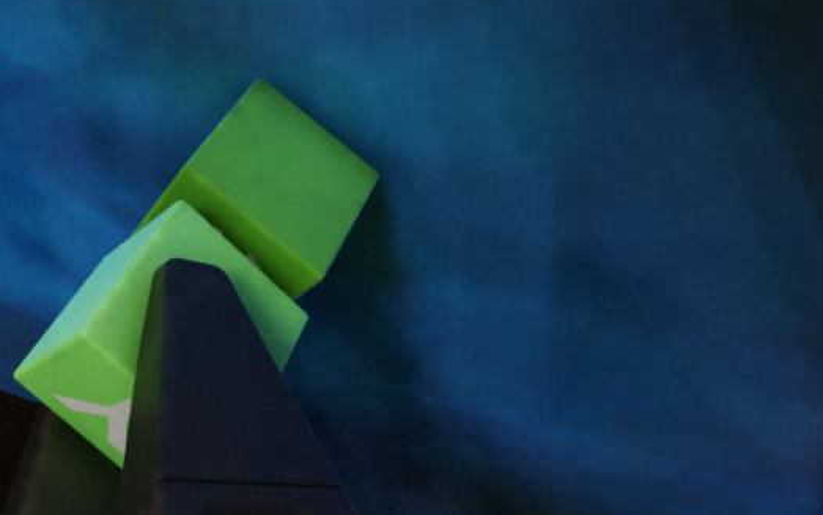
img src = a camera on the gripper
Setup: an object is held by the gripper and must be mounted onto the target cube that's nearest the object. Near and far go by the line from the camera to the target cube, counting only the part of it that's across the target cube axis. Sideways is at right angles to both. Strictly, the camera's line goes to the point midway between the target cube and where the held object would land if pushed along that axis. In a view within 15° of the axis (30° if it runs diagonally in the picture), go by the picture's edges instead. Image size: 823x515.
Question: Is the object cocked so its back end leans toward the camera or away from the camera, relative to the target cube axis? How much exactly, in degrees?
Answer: 1.1° away

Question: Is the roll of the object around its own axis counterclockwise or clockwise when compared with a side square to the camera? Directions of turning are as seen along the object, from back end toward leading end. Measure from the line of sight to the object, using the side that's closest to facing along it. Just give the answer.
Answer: clockwise

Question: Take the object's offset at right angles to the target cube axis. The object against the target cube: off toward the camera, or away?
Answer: away

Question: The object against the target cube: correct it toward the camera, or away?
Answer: toward the camera

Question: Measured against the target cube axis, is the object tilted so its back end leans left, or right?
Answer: right

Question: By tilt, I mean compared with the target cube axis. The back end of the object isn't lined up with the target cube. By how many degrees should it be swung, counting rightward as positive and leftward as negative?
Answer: -1.7°

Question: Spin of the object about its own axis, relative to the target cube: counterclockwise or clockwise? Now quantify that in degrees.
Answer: 8.6° clockwise

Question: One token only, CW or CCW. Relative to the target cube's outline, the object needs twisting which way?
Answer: CCW
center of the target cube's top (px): (215, 261)
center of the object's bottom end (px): (201, 283)
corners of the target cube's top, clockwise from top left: (183, 165), (325, 280), (242, 342), (122, 246)
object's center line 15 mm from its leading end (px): (160, 346)
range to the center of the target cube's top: 13.7 cm
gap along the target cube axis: 3 mm
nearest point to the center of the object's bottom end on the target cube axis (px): (206, 274)
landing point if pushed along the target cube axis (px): (210, 270)
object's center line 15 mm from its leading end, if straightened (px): (159, 344)
